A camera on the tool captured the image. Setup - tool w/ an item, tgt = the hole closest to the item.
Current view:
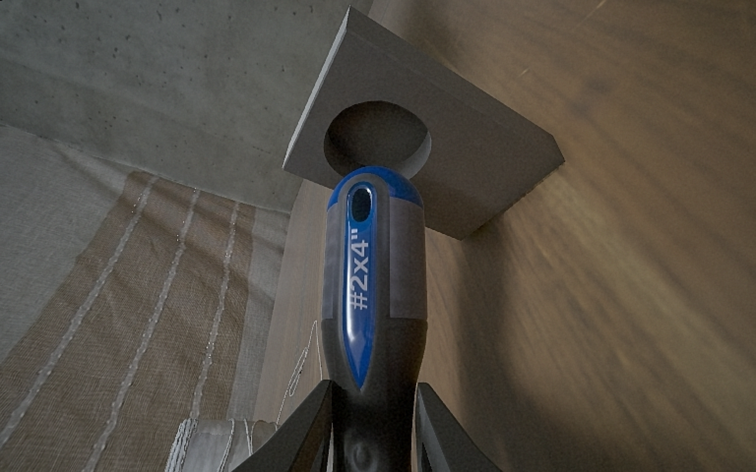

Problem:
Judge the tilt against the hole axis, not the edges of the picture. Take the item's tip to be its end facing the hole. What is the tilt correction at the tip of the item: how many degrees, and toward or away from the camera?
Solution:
19° away from the camera
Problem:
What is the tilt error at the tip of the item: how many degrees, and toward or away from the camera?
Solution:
19° toward the camera
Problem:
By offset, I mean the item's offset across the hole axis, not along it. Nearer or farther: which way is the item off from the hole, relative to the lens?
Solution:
Farther
